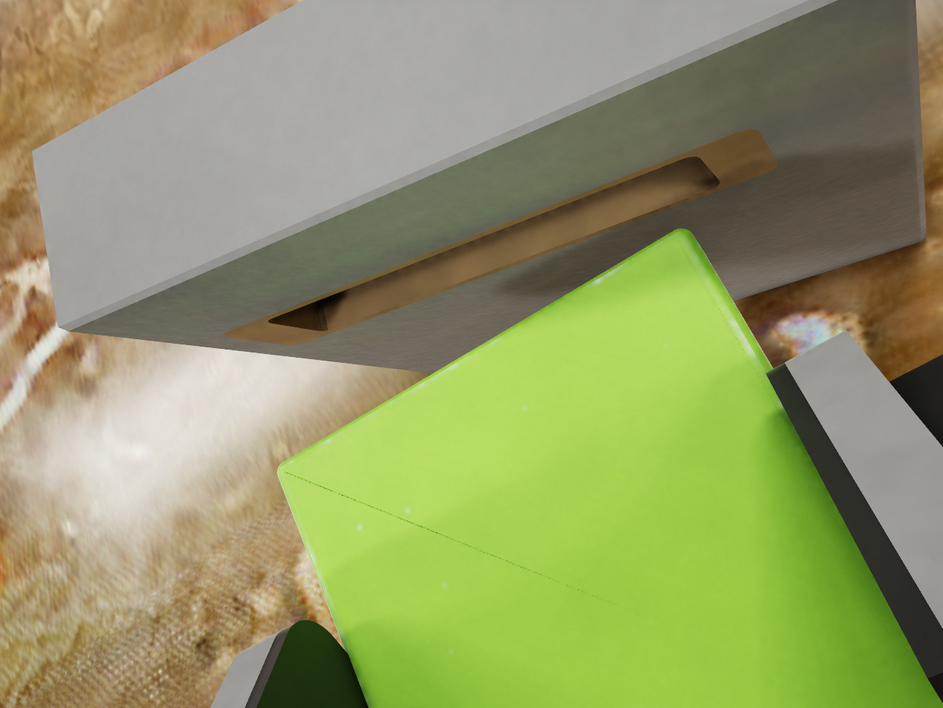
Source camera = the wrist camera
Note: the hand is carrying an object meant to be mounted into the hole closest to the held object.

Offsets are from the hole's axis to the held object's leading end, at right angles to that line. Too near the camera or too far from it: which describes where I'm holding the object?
Too near the camera.
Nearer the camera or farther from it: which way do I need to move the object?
Farther from it.
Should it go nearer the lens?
No
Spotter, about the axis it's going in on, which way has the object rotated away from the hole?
Clockwise
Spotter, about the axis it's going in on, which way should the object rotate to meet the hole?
Counterclockwise
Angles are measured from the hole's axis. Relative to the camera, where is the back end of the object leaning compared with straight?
Toward the camera
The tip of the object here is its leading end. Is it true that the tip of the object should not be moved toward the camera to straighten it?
No
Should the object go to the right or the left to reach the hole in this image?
The right
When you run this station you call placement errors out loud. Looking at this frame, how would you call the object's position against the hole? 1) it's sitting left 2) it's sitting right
1
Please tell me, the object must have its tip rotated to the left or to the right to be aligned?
To the right.
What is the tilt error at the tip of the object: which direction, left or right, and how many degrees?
Left, 11.3°
